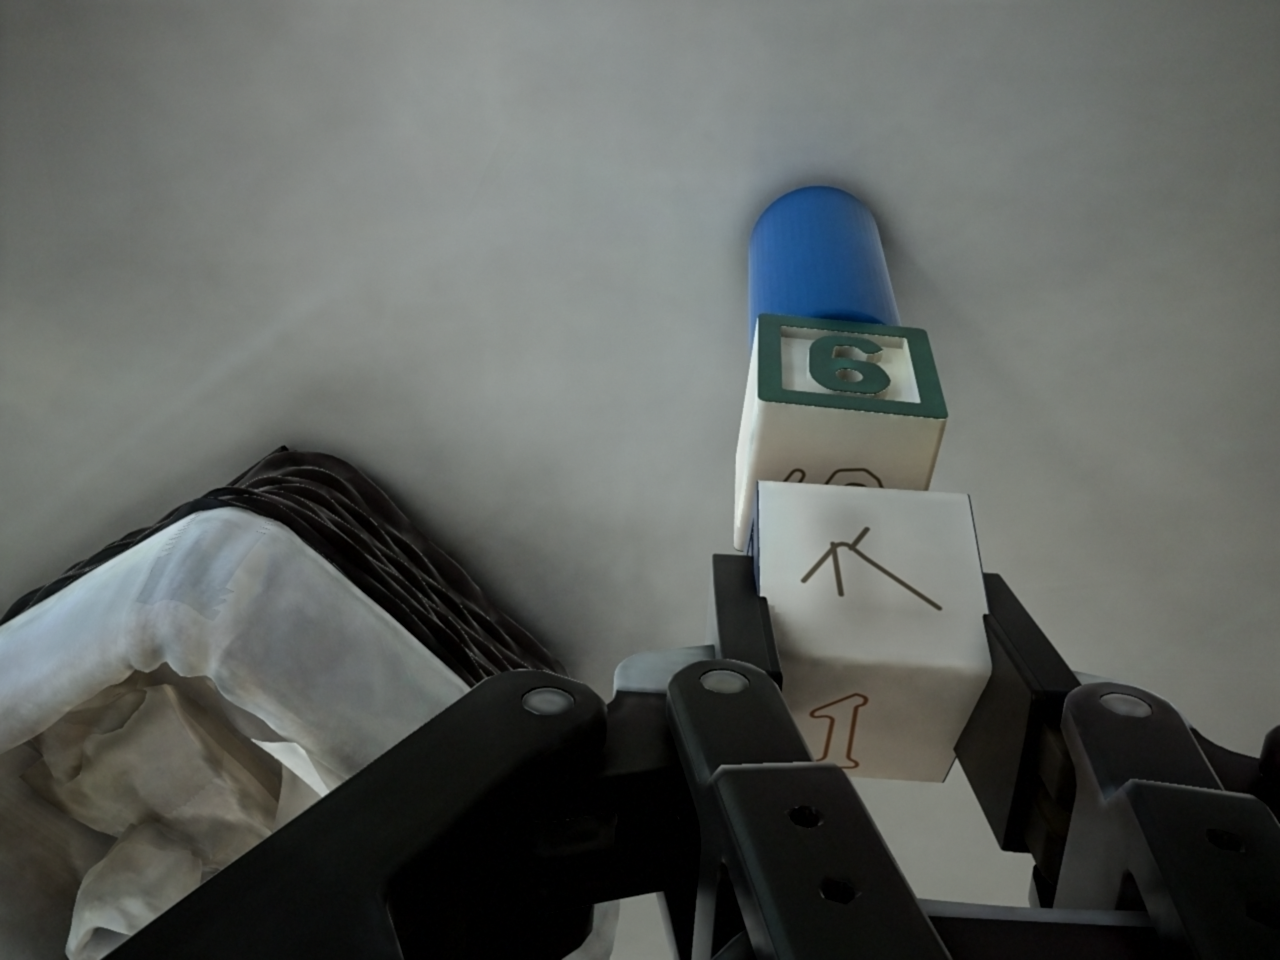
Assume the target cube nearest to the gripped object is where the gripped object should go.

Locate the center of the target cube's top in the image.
[836, 488]
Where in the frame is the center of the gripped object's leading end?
[844, 549]
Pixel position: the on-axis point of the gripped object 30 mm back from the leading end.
[861, 723]
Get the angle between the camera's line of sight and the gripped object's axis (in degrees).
51°
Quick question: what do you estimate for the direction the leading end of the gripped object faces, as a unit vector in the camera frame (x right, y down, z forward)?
[0.04, -0.74, 0.67]
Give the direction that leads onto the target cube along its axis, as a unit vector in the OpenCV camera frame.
[0.08, -0.58, 0.81]
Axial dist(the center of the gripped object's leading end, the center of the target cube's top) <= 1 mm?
No
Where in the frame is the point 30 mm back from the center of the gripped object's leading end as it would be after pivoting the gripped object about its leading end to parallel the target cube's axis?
[859, 694]
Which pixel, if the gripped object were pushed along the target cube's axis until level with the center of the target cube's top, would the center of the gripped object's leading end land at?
[838, 496]
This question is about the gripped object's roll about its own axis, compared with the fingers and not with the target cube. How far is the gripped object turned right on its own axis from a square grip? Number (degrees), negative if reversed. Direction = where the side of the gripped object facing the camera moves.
0
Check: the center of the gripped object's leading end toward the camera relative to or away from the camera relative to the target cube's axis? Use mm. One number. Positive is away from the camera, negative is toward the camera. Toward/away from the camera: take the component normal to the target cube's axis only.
2
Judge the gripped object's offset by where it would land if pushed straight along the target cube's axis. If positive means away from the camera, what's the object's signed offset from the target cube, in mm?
+2 mm
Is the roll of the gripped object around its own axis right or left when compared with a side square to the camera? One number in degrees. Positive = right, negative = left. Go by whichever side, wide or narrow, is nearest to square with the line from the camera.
14
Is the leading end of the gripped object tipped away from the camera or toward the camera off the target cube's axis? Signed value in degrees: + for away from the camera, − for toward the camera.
-12
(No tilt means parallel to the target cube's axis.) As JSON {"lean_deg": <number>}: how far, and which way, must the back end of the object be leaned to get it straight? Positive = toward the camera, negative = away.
{"lean_deg": 12}
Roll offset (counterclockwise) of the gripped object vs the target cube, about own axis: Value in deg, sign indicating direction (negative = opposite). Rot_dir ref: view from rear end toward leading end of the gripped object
1
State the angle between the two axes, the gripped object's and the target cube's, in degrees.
12°
